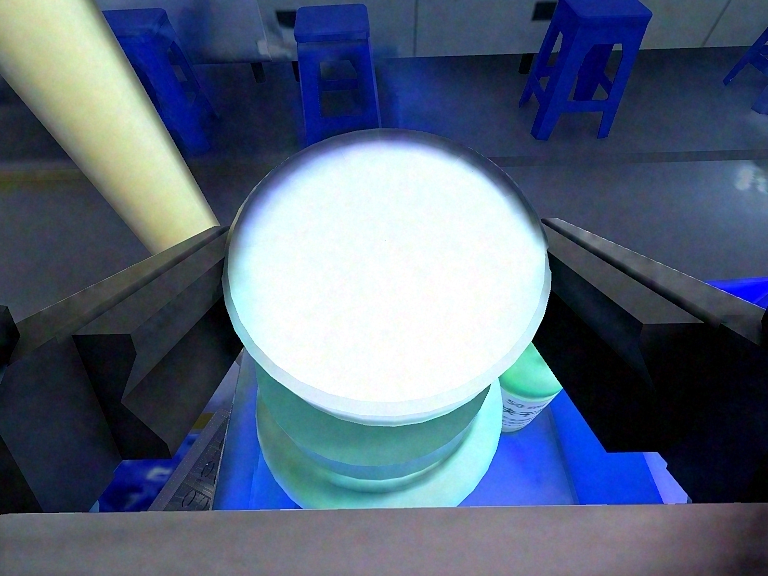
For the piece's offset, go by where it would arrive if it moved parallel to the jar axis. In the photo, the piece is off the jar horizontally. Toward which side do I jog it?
The left side
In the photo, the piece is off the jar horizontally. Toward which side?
The right side
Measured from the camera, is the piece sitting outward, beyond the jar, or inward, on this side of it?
Outward
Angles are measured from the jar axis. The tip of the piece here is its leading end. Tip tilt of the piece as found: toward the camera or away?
As found, the tip is tilted 10° away from the camera.
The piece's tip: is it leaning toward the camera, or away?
away
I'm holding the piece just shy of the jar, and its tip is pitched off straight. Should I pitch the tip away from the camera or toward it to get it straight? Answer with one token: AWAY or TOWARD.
TOWARD
